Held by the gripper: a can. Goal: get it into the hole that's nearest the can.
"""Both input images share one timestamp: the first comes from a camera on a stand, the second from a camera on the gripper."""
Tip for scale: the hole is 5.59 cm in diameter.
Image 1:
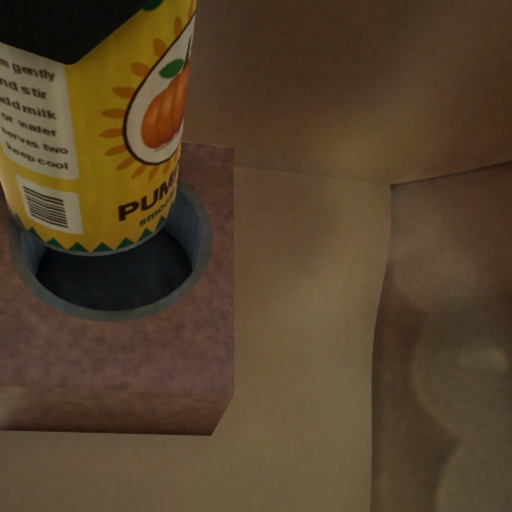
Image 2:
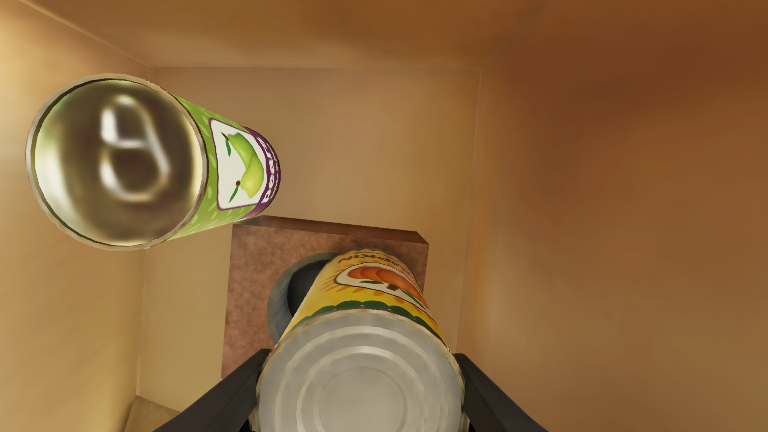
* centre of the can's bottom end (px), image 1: [94, 187]
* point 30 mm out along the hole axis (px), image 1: [113, 170]

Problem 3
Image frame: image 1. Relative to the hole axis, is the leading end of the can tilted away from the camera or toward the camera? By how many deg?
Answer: 0°

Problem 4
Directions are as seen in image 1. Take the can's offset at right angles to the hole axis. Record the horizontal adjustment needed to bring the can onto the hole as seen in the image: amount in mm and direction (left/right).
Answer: 5.7 mm right

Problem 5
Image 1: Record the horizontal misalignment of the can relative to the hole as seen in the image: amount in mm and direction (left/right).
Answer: 5.7 mm left
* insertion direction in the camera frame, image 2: [-0.04, -0.09, 1.00]
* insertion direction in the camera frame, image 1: [-0.21, 0.53, 0.82]
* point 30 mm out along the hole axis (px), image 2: [322, 341]
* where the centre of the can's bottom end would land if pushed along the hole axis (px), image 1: [94, 189]
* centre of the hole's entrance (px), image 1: [115, 232]
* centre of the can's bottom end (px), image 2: [365, 301]
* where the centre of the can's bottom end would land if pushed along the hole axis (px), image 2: [365, 301]

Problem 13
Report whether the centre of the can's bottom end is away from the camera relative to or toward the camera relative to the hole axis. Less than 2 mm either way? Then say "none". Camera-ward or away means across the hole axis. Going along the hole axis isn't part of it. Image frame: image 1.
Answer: away
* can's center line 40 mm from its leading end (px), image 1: [85, 93]
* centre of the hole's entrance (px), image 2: [330, 314]
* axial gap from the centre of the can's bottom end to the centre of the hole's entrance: 0.9 mm

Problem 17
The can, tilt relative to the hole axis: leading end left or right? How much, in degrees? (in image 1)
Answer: 0°
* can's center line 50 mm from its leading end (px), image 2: [363, 346]

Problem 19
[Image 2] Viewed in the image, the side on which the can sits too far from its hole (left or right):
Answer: Right

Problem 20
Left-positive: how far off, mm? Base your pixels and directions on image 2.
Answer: -15.8 mm
